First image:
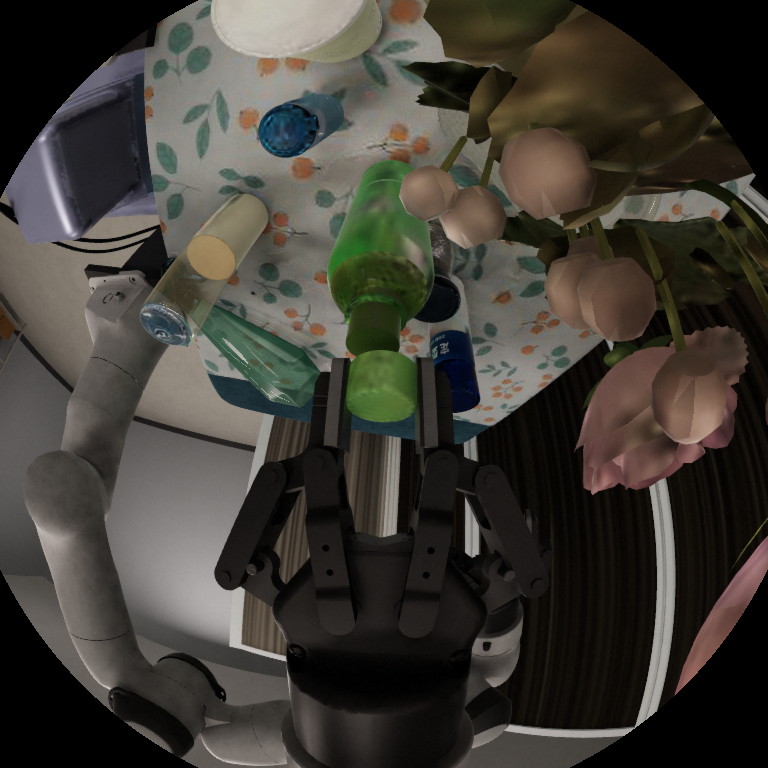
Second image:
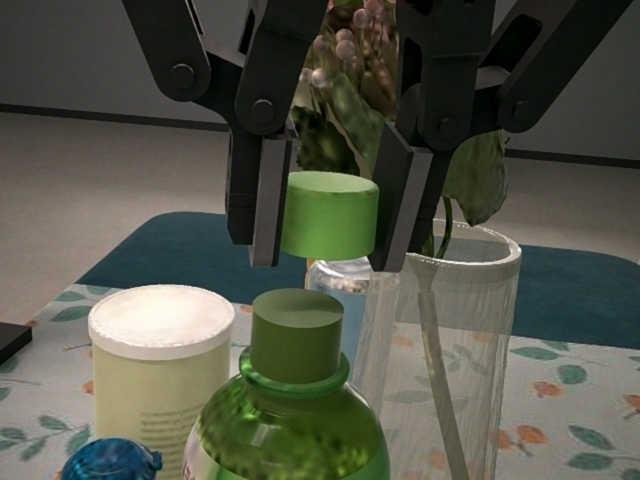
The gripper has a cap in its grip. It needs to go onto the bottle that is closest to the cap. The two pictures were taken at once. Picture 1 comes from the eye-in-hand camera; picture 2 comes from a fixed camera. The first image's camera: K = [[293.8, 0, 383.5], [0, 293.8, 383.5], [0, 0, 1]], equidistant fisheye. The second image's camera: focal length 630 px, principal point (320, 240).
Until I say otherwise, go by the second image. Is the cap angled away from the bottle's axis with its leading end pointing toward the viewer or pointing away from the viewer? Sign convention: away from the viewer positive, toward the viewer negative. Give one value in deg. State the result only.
-1
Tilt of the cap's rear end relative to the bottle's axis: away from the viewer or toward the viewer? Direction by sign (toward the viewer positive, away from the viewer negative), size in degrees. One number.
-1
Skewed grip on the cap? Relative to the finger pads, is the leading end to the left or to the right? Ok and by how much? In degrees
Right, 2 degrees
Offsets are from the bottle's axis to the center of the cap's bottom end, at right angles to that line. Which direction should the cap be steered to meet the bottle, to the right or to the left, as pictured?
It should be steered to the left.
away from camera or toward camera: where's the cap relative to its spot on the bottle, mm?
away from camera, 6 mm
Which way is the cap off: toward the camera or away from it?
Away from the camera, 6 mm.
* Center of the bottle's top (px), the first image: (372, 345)
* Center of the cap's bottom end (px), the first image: (383, 371)
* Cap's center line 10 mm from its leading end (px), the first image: (382, 391)
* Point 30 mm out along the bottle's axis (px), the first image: (366, 401)
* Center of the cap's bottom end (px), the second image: (322, 243)
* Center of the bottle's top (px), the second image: (298, 306)
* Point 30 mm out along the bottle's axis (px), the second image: (305, 204)
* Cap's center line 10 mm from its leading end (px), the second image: (325, 209)
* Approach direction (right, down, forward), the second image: [-0.08, 0.94, 0.32]
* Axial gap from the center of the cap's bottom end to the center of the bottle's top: 17 mm
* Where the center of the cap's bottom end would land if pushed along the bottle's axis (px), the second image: (317, 299)
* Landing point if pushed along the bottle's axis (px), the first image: (385, 340)
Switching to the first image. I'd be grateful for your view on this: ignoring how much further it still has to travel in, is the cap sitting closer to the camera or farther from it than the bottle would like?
closer
